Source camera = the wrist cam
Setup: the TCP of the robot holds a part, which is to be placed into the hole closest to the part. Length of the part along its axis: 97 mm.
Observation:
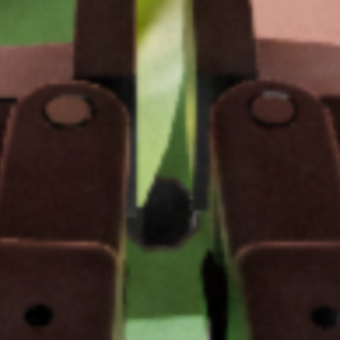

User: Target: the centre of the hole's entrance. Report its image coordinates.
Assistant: [158, 213]

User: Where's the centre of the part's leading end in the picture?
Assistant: [138, 204]

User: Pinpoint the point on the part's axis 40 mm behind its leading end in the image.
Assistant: [149, 20]

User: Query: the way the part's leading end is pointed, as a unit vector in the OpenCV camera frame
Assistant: [-0.03, 0.65, 0.76]

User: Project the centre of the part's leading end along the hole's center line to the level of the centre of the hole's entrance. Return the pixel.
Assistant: [138, 210]

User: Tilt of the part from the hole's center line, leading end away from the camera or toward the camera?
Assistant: Toward
